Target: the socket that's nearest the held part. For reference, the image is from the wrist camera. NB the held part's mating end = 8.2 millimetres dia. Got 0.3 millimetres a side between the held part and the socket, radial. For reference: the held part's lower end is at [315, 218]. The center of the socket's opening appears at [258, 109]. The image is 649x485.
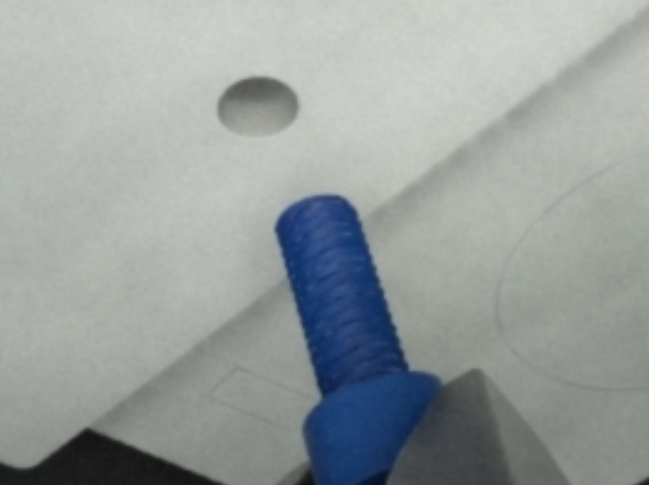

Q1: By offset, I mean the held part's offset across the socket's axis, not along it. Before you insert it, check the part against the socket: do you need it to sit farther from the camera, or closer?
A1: Farther

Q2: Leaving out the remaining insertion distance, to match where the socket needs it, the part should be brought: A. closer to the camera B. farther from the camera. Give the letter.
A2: B
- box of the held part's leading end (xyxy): [274, 193, 355, 243]
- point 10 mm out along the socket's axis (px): [263, 169]
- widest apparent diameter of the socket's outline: 79 px
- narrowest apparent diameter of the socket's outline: 60 px

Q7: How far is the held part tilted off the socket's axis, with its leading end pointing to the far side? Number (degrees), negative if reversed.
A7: -9.9

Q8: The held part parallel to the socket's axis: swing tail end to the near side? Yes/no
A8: yes
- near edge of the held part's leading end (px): [314, 194]
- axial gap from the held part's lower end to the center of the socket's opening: 20 mm
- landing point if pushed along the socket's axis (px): [297, 90]
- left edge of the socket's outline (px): [218, 114]
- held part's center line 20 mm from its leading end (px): [374, 403]

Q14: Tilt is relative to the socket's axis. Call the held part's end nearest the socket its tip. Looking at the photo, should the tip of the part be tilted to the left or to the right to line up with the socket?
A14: To the right.

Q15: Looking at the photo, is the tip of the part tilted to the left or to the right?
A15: To the left.
